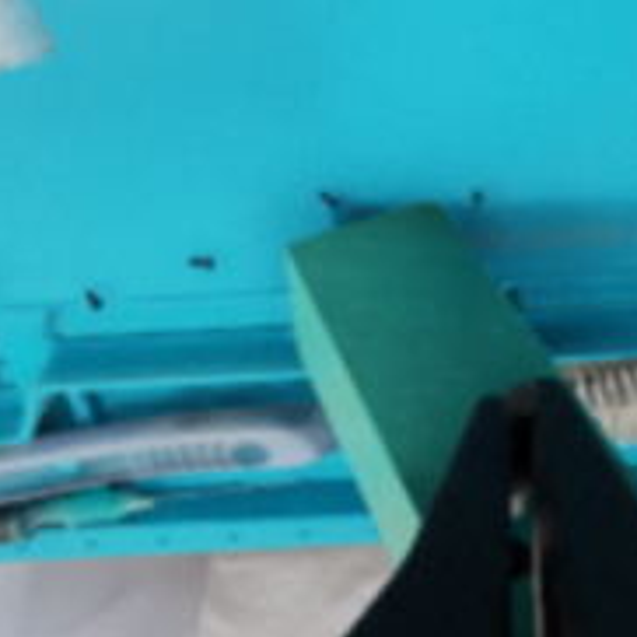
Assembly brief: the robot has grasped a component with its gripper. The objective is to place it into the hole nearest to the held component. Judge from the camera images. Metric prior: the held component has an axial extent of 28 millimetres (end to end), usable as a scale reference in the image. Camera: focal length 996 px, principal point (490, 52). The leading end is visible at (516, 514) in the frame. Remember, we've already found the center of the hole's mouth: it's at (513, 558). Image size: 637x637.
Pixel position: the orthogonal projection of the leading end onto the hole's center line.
(513, 533)

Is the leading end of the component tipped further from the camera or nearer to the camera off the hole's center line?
Further

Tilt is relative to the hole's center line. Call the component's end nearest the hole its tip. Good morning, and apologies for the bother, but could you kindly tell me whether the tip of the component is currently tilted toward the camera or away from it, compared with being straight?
Away

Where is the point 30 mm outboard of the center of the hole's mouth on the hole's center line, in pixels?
(517, 394)

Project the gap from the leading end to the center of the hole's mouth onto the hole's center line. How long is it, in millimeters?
5.1 mm

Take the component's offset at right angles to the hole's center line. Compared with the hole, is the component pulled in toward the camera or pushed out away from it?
Pushed out

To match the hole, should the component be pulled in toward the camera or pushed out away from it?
Pulled in

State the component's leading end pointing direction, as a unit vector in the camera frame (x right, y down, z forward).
[-0.01, 0.74, 0.67]

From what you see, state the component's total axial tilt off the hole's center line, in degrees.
10
